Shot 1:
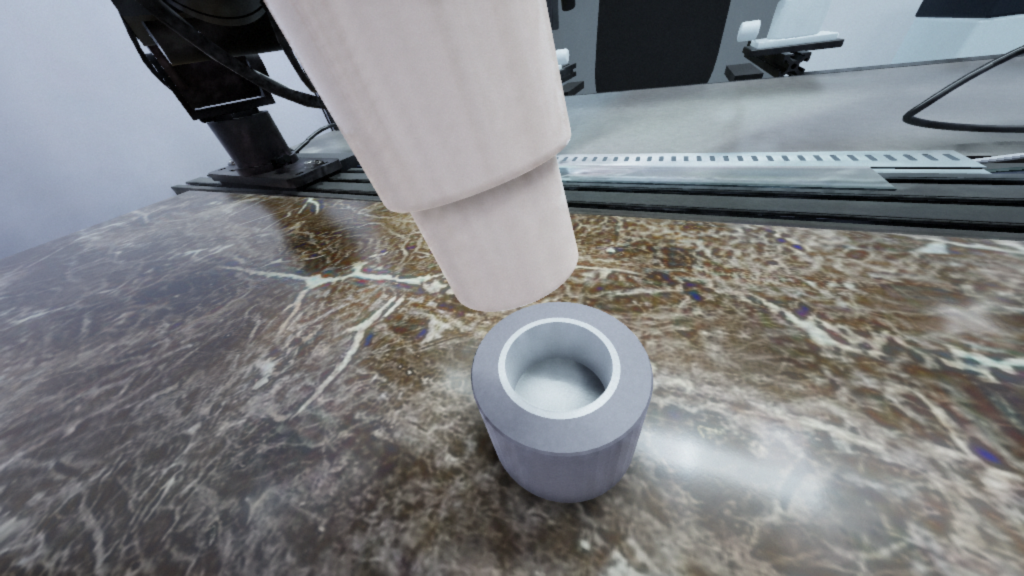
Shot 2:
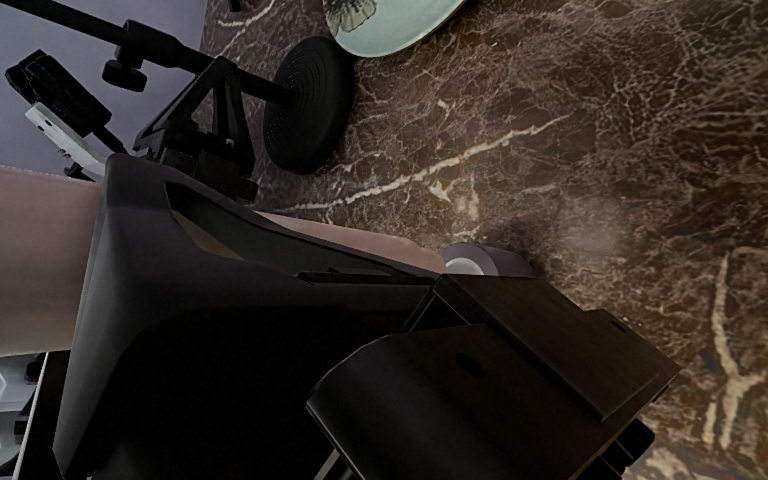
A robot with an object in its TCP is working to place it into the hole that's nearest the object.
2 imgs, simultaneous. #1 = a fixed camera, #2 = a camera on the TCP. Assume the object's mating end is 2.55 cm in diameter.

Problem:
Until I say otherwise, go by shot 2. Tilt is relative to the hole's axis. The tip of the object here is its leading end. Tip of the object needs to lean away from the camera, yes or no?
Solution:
No
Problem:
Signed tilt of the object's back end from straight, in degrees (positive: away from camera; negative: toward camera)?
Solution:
-13°
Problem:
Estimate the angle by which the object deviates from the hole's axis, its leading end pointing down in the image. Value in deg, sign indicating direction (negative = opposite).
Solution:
-3
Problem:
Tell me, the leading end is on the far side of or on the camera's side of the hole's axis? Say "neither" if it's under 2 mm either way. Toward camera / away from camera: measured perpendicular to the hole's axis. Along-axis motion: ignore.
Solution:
camera's side
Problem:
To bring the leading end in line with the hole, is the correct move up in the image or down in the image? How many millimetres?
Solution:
down, 4.3 mm
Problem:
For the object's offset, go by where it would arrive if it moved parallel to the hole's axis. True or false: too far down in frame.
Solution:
False
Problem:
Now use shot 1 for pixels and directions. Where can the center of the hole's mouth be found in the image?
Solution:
[557, 360]
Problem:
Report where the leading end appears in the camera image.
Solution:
[516, 273]
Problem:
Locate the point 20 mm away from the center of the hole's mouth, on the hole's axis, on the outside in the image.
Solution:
[554, 307]
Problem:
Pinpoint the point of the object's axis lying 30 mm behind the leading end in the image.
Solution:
[452, 105]
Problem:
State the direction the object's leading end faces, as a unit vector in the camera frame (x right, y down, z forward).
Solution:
[0.32, 0.80, 0.51]
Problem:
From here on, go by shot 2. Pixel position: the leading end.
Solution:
[423, 277]
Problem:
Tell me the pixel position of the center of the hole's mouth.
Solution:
[459, 291]
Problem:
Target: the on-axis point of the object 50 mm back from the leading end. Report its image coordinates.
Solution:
[350, 274]
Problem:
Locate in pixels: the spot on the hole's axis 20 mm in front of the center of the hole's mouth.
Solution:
[431, 288]
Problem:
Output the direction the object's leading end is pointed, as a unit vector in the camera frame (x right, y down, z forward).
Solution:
[0.57, 0.08, 0.81]
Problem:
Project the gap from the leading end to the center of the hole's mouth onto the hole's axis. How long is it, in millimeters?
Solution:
32.5 mm
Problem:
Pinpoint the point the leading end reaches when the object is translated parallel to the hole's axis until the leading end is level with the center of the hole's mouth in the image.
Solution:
[470, 283]
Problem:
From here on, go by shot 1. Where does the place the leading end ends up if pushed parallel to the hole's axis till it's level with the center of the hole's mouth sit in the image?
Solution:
[531, 369]
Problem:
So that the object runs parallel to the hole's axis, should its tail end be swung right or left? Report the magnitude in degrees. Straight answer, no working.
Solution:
right, 11 degrees
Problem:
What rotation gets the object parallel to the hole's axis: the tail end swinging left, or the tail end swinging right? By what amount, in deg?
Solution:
right, 11 degrees
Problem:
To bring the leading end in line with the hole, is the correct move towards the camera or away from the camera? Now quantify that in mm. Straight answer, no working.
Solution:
away, 2.0 mm
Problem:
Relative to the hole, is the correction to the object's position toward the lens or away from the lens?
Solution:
Away from the lens
